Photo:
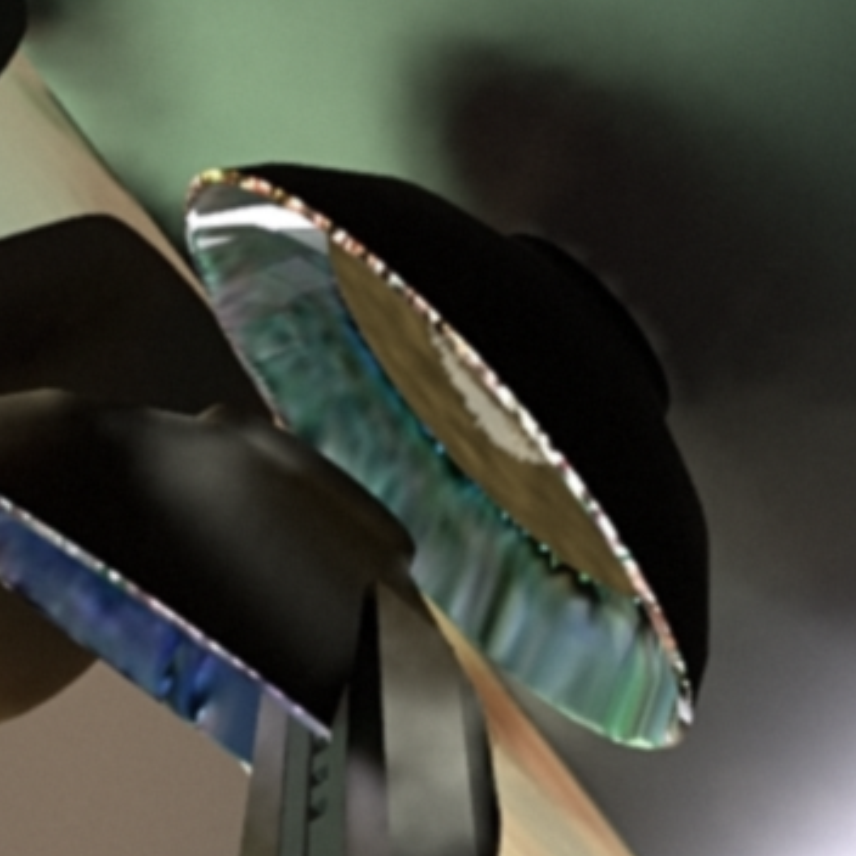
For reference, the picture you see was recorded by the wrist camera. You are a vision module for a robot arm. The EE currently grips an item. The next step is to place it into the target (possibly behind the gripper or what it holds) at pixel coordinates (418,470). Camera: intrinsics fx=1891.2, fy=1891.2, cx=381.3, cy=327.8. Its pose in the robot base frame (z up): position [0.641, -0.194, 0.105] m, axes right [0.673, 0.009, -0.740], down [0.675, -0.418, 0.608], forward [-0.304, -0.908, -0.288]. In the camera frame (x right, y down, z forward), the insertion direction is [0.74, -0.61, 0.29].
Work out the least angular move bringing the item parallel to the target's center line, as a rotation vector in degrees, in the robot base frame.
[-3, -13, 0]

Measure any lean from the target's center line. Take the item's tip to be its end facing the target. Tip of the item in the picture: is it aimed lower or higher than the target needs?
higher

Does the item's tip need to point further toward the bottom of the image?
Yes

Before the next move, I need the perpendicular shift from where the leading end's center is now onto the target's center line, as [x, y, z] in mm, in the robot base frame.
[6.9, -1.2, 0.0]

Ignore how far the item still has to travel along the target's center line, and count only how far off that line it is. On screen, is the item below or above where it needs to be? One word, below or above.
above

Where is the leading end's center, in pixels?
x=313, y=481

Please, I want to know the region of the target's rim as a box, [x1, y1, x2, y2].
[193, 189, 673, 737]

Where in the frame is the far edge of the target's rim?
x=358, y=516

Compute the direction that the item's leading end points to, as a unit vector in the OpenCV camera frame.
[0.56, -0.77, 0.30]

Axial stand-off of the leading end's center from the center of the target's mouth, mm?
10 mm

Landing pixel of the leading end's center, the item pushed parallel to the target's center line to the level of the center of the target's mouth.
x=379, y=425
